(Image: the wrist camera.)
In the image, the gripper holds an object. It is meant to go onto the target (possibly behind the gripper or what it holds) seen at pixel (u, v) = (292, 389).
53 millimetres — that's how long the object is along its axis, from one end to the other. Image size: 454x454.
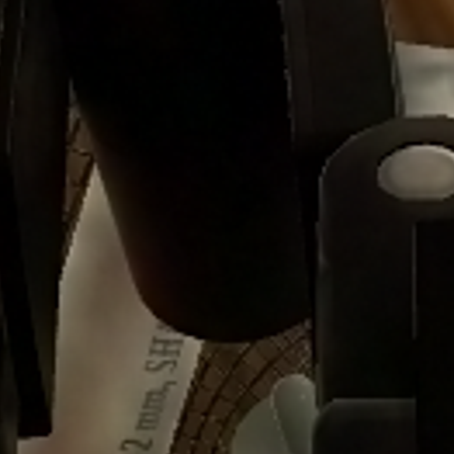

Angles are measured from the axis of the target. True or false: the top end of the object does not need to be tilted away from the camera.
True
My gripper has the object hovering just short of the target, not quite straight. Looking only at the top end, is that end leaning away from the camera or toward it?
Away from the camera.
